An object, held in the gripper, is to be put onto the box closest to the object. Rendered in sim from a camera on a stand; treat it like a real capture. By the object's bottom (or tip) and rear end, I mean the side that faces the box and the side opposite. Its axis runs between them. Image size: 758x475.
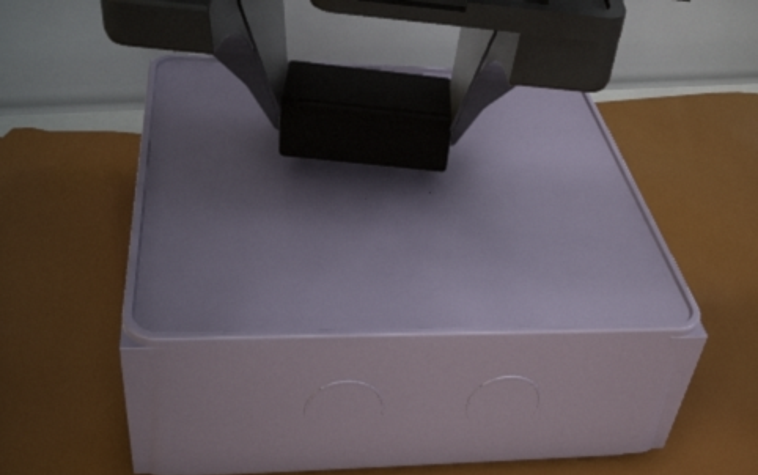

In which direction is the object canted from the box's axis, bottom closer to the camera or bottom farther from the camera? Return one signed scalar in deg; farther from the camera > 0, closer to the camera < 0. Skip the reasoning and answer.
-1
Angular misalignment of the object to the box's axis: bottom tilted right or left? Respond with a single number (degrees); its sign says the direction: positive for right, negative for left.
0
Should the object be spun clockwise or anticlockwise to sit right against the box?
anticlockwise
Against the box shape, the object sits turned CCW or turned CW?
CW
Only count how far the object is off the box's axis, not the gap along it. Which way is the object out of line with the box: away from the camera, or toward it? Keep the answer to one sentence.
It is out of line away from the camera.
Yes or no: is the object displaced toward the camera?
No
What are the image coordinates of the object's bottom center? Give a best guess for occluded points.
[365, 144]
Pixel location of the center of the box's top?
[401, 179]
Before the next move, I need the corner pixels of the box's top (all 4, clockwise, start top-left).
[156, 58], [576, 79], [699, 326], [129, 336]
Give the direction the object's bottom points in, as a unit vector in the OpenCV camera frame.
[-0.15, 0.76, 0.63]
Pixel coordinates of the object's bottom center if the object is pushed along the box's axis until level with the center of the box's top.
[364, 153]
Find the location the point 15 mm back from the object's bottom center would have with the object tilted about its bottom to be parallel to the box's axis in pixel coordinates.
[368, 102]
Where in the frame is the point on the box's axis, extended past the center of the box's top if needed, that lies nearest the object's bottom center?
[402, 171]
